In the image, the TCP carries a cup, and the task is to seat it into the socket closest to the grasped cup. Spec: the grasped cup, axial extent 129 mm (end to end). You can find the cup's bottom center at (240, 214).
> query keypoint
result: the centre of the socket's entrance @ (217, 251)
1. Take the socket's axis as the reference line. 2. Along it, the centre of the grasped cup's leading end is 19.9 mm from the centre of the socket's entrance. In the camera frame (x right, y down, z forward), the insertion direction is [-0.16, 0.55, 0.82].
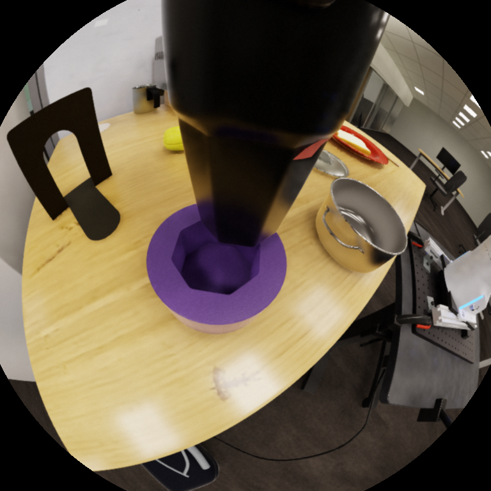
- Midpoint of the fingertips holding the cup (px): (272, 41)
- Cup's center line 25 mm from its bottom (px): (244, 186)
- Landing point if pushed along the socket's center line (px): (236, 232)
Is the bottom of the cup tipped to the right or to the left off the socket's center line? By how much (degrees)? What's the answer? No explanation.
3 deg right
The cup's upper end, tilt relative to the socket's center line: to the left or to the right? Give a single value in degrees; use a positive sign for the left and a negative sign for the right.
+3
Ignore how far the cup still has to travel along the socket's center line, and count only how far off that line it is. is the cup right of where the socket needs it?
yes
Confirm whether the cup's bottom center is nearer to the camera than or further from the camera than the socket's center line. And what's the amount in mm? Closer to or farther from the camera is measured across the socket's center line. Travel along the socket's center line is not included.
19.0 mm further
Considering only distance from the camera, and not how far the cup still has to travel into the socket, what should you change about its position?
Move it closer to the camera
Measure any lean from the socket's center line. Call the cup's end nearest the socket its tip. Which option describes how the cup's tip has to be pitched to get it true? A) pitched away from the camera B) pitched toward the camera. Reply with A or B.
B
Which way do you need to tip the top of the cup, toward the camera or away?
away
